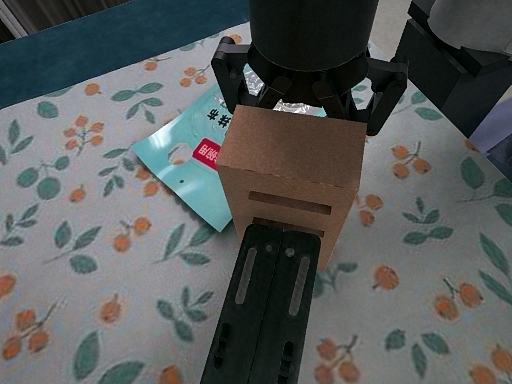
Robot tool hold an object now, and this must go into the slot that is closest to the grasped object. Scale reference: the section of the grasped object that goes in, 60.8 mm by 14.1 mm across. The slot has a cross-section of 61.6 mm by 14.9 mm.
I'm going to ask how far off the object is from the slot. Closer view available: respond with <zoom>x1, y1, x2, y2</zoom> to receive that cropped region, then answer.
<zoom>180, 144, 420, 384</zoom>
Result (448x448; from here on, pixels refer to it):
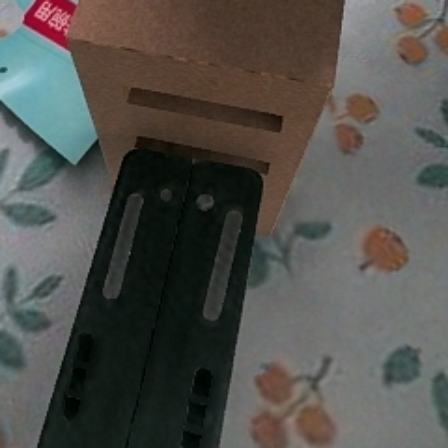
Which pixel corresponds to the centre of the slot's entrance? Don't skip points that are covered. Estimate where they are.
(199, 154)
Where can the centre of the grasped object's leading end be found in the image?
(195, 164)
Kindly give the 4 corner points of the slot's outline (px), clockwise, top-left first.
(131, 134), (270, 162), (267, 175), (134, 147)
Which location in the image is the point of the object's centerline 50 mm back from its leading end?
(168, 277)
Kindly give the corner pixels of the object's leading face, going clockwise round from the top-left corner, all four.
(132, 146), (258, 169), (257, 182), (136, 160)
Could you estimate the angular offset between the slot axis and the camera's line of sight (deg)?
67.7 degrees
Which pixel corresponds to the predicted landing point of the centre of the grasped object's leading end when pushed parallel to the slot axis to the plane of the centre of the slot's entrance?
(197, 152)
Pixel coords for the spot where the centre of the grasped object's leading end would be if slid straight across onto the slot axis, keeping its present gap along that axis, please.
(196, 167)
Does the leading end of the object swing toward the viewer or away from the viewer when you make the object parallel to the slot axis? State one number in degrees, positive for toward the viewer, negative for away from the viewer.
2.2
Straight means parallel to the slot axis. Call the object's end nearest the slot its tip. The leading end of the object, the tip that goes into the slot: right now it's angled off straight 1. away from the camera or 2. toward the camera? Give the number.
1
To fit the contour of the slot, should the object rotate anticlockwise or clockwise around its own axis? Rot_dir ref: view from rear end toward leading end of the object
Clockwise
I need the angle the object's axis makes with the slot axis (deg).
2.2 degrees
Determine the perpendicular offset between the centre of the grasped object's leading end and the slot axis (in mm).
2.6 mm
